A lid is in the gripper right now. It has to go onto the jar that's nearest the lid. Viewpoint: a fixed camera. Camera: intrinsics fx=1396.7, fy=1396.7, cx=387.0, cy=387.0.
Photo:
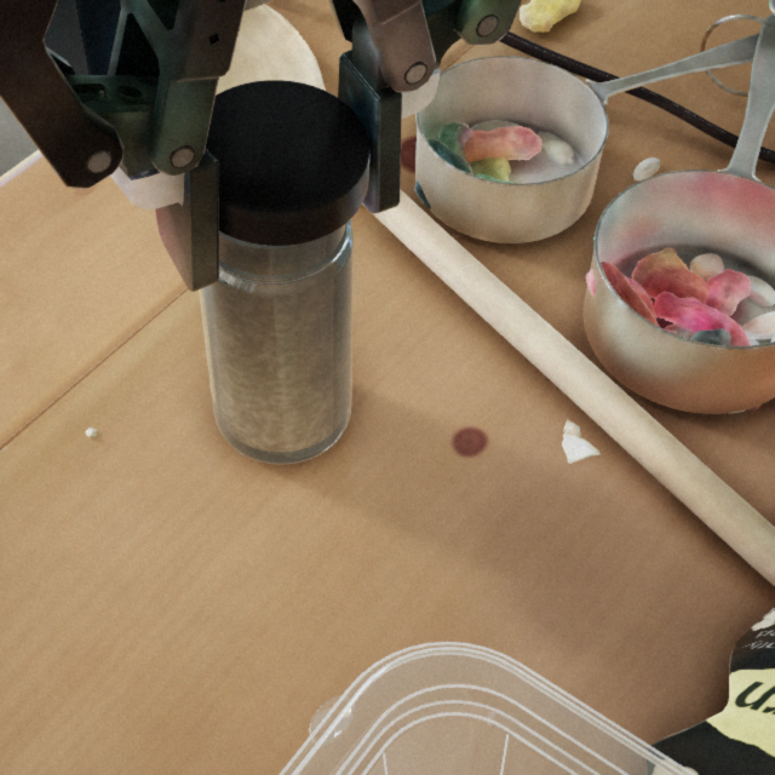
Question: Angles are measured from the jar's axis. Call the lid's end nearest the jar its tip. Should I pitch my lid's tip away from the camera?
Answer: No.

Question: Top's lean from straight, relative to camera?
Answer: 3° toward the camera.

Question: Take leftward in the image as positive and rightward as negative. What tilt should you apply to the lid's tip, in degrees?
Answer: -2°

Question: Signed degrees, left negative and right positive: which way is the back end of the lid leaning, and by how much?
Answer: +2°

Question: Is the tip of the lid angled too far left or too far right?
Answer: Too far left

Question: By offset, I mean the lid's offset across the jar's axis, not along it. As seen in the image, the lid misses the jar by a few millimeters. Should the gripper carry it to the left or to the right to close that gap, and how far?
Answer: To the left, 1 mm

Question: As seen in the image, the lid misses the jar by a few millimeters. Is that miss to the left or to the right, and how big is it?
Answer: To the right, 1 mm

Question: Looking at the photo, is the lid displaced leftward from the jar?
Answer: No

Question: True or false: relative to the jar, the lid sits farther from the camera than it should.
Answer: False

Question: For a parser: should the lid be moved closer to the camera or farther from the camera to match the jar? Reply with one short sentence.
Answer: It should be moved farther from the camera.
